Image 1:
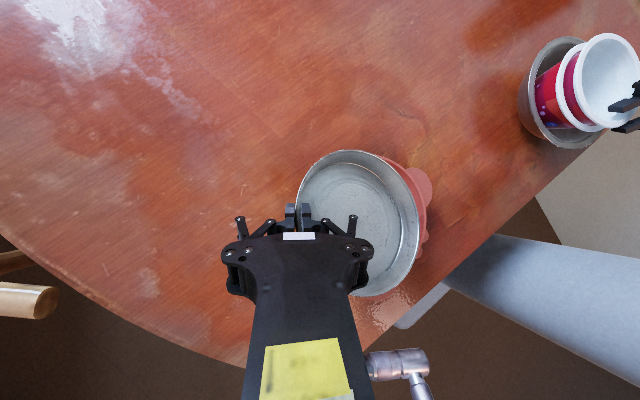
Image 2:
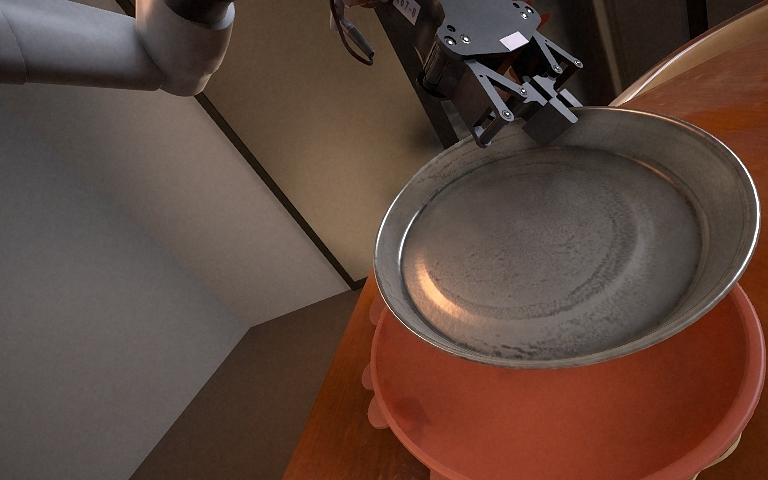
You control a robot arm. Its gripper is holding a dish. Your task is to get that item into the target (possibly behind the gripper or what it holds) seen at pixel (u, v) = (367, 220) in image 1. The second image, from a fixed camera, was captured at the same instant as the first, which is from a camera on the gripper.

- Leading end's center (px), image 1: (353, 221)
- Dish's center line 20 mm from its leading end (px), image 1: (364, 218)
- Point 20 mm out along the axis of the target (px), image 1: (374, 223)
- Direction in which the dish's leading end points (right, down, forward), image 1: [-0.41, 0.22, 0.89]
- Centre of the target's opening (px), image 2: (496, 300)
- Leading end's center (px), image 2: (508, 232)
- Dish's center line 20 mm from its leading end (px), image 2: (498, 206)
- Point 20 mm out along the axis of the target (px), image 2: (481, 272)
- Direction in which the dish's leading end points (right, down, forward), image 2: [0.52, 0.59, 0.62]
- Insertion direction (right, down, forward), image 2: [0.53, 0.77, 0.35]
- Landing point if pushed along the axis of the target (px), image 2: (524, 267)
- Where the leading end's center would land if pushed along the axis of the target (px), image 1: (345, 218)
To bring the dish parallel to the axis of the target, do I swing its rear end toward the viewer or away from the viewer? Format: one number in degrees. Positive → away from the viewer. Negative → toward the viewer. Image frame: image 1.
-8
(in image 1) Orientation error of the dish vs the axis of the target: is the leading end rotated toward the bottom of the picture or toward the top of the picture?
Down
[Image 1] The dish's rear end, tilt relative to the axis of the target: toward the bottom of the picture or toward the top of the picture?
Up
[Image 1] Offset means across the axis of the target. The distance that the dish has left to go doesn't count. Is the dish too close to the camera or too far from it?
Too close
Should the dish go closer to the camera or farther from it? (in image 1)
Farther
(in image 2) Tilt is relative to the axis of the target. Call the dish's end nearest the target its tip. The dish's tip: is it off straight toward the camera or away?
Away, by 19°.
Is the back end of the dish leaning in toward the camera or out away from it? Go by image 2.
toward
